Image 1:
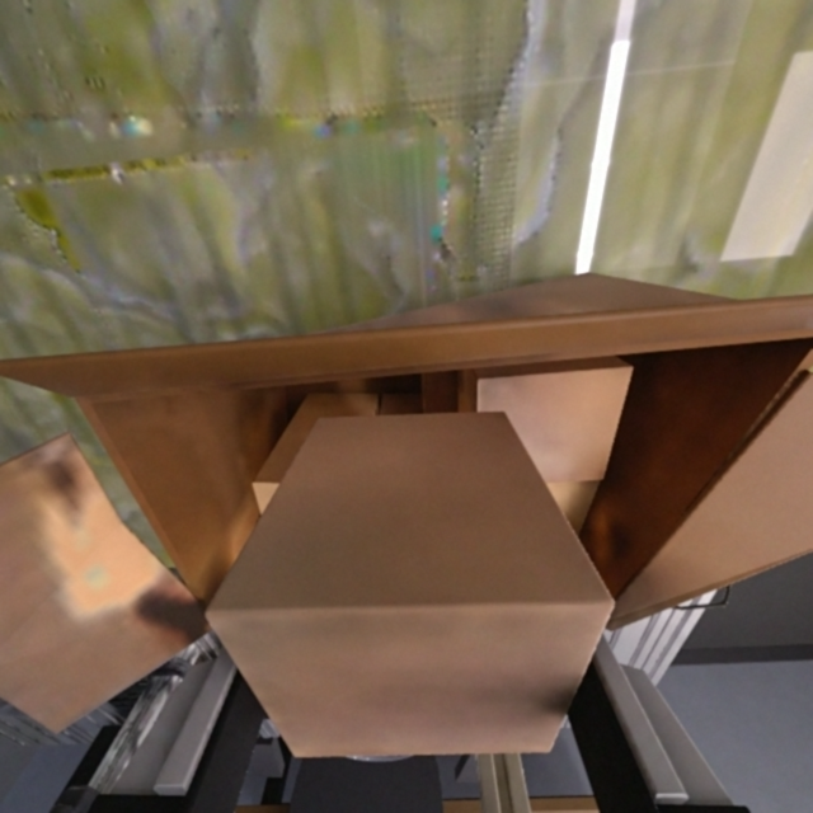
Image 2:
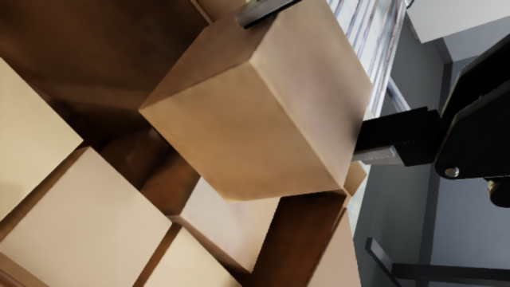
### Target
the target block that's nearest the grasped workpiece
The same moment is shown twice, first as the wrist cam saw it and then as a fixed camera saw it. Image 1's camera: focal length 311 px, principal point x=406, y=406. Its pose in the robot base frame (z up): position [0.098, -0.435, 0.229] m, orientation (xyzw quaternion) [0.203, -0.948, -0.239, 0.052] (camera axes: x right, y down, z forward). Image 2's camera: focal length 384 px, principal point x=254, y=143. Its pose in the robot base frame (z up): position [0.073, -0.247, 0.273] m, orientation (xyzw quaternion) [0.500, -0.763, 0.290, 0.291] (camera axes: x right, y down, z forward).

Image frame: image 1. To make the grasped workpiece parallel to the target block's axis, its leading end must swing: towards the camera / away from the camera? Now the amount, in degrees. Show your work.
Leading end at x=414, y=484
50 mm back along its center line: x=421, y=653
If it were straight, that would be at x=420, y=654
The difference has a component of 0.7 px towards the camera
At about 2.52 px/mm, that's 0.7 / 2.52 = 0.3 mm
Its rear end leans asin(0.3 / 50) = 0° that way
=> 0 deg
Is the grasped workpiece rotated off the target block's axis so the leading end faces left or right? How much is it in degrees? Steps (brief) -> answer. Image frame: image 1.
Leading end at x=414, y=484
50 mm back along its center line: x=421, y=653
If it were straight, that would be at x=420, y=654
The difference has a component of 0.7 px right
At about 4.87 px/mm, that's 0.7 / 4.87 = 0.1 mm
Its rear end leans asin(0.1 / 50) = 0° that way
=> 0 deg
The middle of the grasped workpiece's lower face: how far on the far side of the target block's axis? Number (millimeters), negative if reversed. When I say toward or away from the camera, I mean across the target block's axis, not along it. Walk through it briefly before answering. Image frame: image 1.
Image 1: leading end at x=414, y=484, target block at x=442, y=386
Image 2: leading end at x=215, y=114, target block at x=138, y=167
Let g be the gap along the axis, d the offset away from image 1's camera, and s the offset to the right in image 1
s ≈ -18.0 mm
In image 1 it looks 30.5 mm out along the axis: 0.43 g + 0.9 d + 0.1 s = 30.5
In image 2 it looks 37.3 mm out along the axis: 0.52 g - 0.6 d + 0.61 s = 37.3
Solving: g = 86.5 mm, d = -5.5 mm
=> -5.5
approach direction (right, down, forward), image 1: [0.00, -0.47, 0.88]
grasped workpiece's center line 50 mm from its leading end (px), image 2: x=307, y=86
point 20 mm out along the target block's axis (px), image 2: x=156, y=164
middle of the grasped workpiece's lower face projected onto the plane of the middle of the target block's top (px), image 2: x=119, y=143
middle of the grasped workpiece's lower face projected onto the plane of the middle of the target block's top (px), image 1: x=411, y=382
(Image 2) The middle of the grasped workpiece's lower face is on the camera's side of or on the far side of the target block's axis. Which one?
camera's side
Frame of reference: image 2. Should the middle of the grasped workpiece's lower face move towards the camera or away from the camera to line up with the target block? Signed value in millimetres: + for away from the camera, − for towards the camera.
7.7
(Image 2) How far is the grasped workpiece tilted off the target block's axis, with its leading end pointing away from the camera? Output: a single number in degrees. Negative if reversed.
0
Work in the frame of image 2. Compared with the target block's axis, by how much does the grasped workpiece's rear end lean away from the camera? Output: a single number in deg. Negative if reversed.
0
